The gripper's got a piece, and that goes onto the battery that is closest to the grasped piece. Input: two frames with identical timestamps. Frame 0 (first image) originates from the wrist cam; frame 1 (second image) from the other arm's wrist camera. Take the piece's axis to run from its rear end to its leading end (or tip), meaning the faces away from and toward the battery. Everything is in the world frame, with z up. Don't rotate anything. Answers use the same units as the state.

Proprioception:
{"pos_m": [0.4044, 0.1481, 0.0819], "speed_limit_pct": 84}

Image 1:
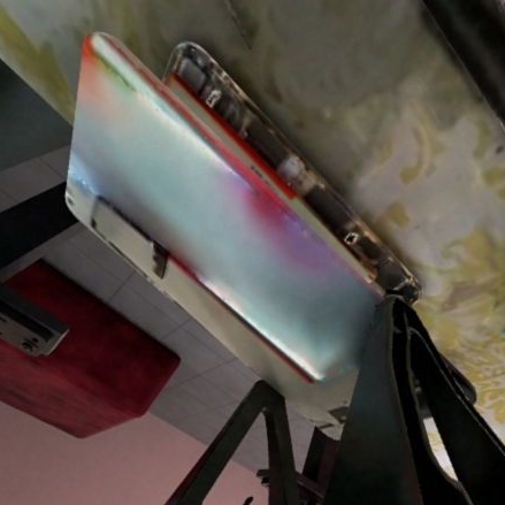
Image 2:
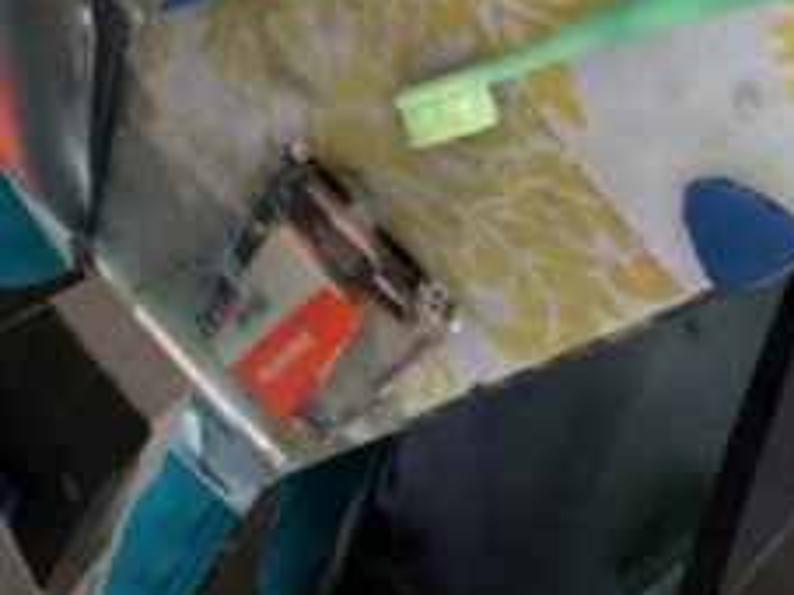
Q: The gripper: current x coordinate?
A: 0.4044
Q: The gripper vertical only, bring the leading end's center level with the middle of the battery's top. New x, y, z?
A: [0.4044, 0.1481, 0.0290]
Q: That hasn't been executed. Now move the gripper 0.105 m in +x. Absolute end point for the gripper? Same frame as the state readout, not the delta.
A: [0.5094, 0.1481, 0.0819]
